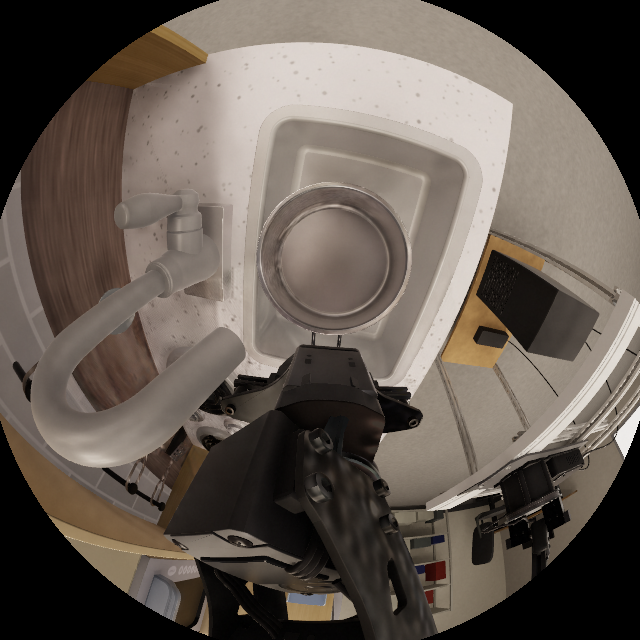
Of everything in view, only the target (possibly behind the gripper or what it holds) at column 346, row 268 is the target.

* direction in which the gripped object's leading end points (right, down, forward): [0.07, -0.17, 0.98]
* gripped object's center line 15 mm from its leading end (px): x=334, y=258
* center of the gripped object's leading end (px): x=334, y=259

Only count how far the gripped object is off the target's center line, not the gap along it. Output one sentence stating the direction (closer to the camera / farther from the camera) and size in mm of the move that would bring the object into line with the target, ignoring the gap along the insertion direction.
Move it 13.4 mm farther from the camera.

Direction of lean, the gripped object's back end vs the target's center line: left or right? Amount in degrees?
1° right
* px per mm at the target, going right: 1.2

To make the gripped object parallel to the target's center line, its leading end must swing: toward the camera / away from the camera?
toward
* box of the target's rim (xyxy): [253, 117, 470, 382]

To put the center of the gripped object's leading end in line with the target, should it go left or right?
right

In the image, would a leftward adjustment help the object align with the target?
No

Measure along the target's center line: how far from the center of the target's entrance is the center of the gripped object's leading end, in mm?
Hard to tell from this far: probably 15 to 36 mm. A closer look would help.
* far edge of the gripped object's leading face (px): x=326, y=316
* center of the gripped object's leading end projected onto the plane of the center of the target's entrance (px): x=336, y=252
